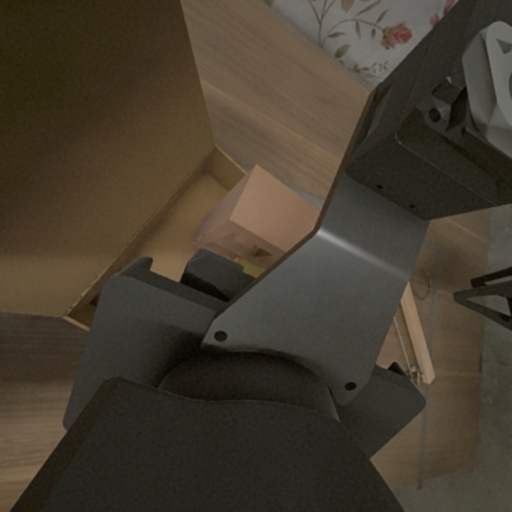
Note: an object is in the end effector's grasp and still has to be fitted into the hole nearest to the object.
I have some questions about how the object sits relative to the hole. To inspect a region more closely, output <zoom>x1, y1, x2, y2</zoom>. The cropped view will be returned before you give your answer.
<zoom>180, 170, 350, 340</zoom>
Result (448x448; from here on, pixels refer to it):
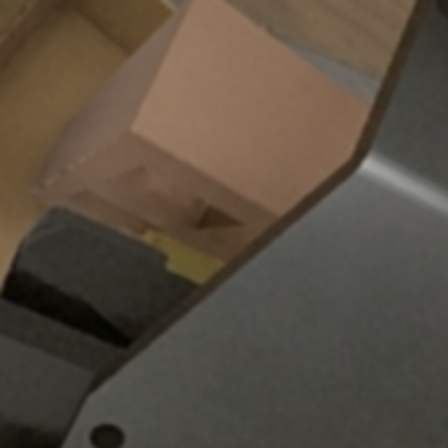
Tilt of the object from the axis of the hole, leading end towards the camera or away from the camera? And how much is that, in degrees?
Towards, 11 degrees
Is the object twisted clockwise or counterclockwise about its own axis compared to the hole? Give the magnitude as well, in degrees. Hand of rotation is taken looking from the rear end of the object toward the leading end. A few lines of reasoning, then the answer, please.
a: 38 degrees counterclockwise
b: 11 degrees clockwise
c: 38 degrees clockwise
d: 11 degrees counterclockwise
Across its leading end, its midline runs from [151, 230] to [247, 274]
Matched to the hole, that would run from [153, 231] to [243, 272]
So it's rolled about 11° counterclockwise
Answer: d
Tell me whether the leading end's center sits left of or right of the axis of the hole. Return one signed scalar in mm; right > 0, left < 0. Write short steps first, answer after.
Leading end at [200, 252], hole at [172, 201]
Gap along the axis ≈ 10.9 mm
Pushed straight in, it lands at [215, 217]
Its miss has a component of 46.3 px right
Scale that way ≈ 3.55 px/mm
Offset = 46.3 / 3.55 = 13.0 mm
Answer: 13.0
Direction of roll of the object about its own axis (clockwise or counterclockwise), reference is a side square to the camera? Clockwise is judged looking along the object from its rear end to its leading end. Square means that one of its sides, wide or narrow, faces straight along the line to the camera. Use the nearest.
Clockwise
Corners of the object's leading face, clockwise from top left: [147, 228], [235, 268], [261, 281], [156, 233]
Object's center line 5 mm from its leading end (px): [192, 269]
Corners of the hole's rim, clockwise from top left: [106, 180], [141, 165], [245, 224], [195, 229]
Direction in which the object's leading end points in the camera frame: [0.42, -0.91, 0.03]
